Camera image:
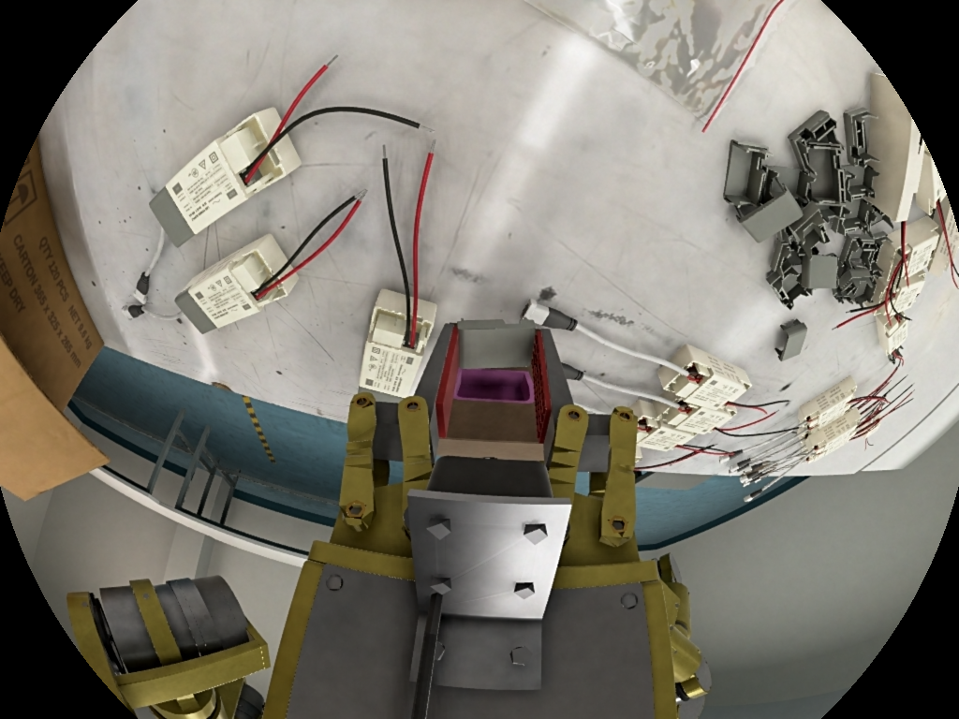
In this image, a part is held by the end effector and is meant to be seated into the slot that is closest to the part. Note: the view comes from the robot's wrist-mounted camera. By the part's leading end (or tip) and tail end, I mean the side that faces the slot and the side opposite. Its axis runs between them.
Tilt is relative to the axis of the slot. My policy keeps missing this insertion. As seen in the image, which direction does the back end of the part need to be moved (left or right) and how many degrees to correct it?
Right, 5.0 degrees
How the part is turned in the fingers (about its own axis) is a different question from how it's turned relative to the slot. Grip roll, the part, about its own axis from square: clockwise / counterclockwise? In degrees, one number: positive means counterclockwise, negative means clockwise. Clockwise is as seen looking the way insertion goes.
8.3
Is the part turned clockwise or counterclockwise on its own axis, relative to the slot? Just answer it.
counterclockwise
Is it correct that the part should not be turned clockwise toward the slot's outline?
No
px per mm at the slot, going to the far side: 1.3
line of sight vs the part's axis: 53.9°
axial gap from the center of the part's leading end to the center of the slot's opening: 23.1 mm
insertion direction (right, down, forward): [-0.07, 0.67, 0.74]
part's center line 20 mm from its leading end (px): (495, 327)
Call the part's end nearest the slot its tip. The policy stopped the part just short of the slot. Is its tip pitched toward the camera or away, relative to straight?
Its tip is pitched toward the camera.
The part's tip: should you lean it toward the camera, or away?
away
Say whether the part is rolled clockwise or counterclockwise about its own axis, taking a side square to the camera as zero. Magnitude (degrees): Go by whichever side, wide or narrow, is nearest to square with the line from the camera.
counterclockwise, 8.1°
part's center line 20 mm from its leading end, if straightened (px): (498, 332)
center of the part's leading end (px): (493, 358)
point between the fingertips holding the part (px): (496, 346)
